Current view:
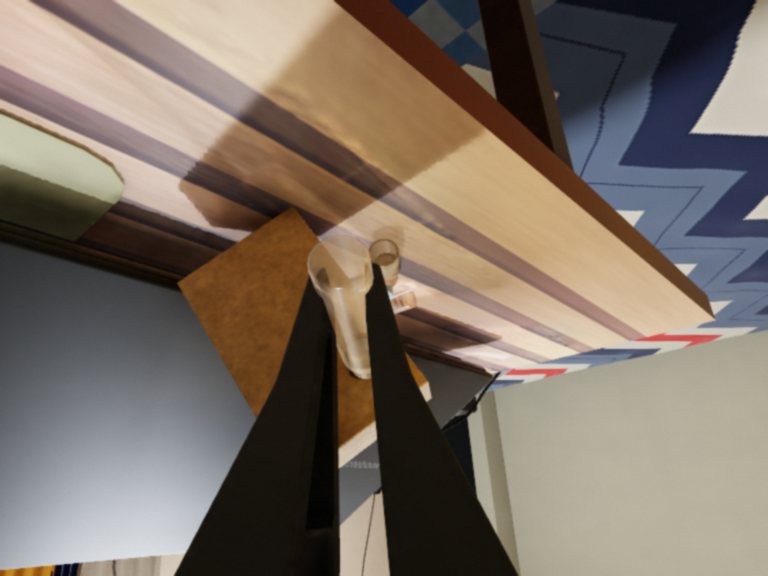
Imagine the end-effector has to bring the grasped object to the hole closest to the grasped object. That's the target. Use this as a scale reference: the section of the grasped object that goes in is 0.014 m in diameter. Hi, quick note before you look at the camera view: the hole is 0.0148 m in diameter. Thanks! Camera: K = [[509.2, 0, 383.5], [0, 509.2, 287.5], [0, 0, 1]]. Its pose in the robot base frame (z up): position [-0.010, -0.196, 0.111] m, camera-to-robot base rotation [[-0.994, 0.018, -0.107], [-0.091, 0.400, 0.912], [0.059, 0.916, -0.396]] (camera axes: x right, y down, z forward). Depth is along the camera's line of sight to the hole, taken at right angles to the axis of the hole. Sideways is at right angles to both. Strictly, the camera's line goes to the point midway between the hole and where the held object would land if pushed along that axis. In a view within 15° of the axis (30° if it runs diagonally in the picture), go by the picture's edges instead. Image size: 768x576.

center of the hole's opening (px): [362, 357]
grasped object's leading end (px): [366, 364]
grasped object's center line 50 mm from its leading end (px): [350, 297]
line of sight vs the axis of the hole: 17.8 degrees
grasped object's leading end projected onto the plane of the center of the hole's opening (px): [367, 365]
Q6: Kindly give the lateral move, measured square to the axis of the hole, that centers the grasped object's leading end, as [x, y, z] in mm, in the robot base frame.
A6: [1.4, 0.3, -2.9]
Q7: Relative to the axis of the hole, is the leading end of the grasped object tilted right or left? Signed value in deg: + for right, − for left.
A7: -6.1
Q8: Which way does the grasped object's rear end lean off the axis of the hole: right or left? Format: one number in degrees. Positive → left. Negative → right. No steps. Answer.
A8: -6.1
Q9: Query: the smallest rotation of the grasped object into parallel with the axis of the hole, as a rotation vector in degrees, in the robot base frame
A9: [-5, -1, 4]
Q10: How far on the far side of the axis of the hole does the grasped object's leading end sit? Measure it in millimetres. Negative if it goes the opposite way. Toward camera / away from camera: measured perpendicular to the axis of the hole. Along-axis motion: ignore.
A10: -3.3
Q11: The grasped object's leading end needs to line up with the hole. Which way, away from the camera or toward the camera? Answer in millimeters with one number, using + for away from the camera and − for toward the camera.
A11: +3.3
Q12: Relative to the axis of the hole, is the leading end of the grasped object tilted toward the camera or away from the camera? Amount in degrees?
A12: toward, 2.0 degrees
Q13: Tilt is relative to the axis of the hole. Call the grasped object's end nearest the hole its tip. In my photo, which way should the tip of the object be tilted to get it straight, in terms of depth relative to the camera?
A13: Away from the camera
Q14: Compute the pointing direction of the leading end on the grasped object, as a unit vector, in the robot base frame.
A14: [-0.14, 0.99, 0.08]
